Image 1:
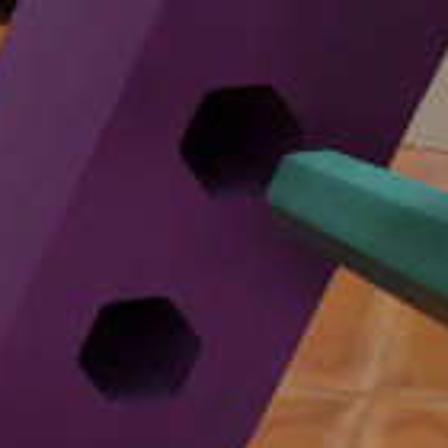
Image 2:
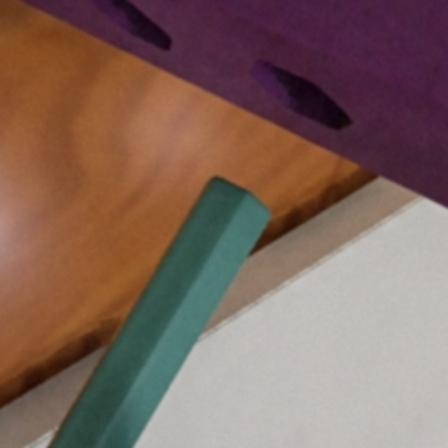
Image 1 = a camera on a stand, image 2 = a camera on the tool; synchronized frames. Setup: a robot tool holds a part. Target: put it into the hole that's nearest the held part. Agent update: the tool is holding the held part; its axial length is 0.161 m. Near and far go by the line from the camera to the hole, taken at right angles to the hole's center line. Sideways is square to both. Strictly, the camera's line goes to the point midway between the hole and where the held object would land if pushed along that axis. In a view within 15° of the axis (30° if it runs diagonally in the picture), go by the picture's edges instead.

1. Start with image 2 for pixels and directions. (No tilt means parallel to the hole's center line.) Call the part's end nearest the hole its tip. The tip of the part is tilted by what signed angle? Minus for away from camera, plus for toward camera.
-8°
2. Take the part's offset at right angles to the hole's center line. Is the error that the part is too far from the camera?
Yes
